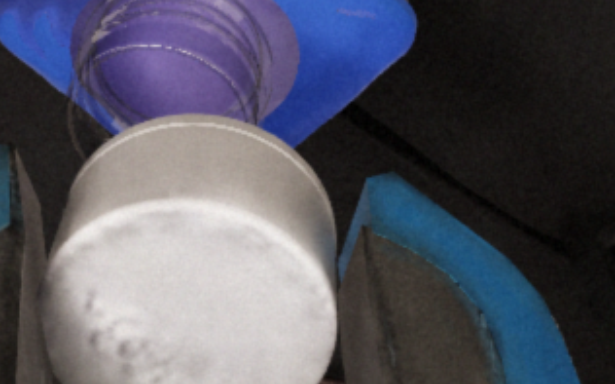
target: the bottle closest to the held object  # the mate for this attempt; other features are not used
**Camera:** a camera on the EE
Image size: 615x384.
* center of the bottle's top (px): (159, 129)
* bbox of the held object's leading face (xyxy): [64, 112, 335, 344]
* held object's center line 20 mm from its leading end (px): (187, 318)
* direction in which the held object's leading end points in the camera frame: [0.02, -0.49, 0.87]
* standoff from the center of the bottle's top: 29 mm
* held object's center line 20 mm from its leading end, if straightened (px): (187, 329)
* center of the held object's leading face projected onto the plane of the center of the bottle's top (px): (212, 137)
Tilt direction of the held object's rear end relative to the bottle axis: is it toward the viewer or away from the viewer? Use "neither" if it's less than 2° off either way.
toward
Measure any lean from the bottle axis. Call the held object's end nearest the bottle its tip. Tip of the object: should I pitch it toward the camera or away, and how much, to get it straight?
Toward, 5°
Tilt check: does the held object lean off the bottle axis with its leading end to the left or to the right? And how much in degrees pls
right, 1°
